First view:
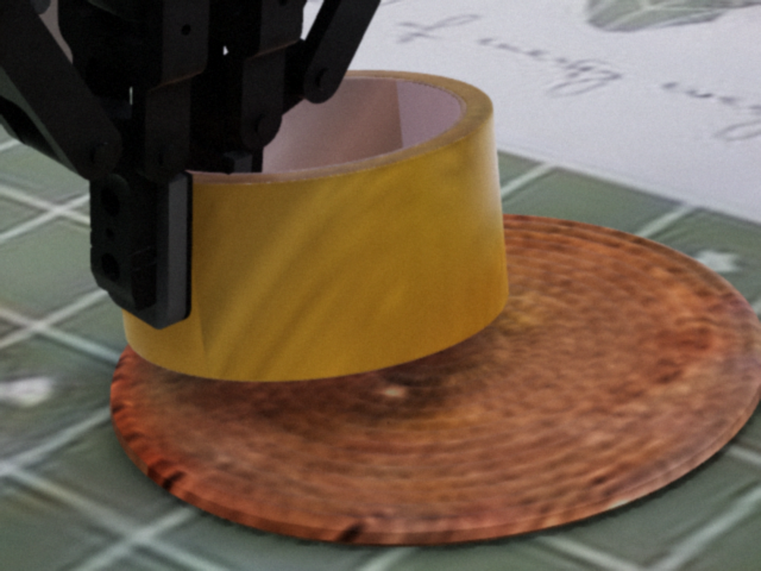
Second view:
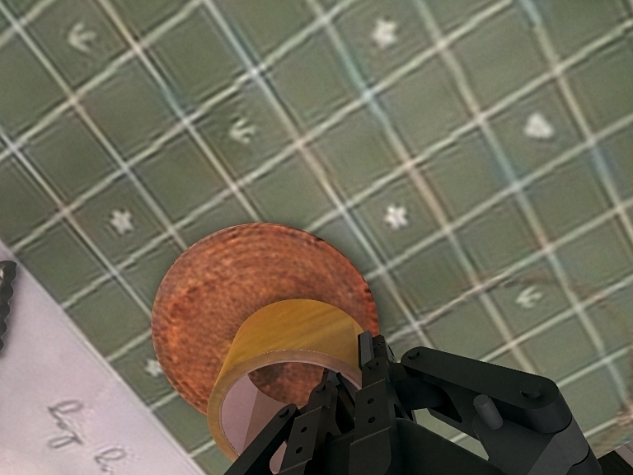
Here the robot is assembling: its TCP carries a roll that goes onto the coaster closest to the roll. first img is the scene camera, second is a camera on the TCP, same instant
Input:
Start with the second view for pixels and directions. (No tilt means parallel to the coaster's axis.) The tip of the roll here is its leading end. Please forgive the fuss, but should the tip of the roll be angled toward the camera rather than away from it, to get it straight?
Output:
No
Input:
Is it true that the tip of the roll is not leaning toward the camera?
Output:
No
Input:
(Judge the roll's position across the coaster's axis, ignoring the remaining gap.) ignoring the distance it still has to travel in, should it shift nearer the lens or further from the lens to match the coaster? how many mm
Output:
nearer the lens, 4.5 mm
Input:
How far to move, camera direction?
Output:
4.5 mm toward the camera.
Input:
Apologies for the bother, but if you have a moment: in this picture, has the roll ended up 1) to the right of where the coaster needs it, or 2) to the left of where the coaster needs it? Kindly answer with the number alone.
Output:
1
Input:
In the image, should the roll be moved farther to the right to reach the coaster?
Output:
No
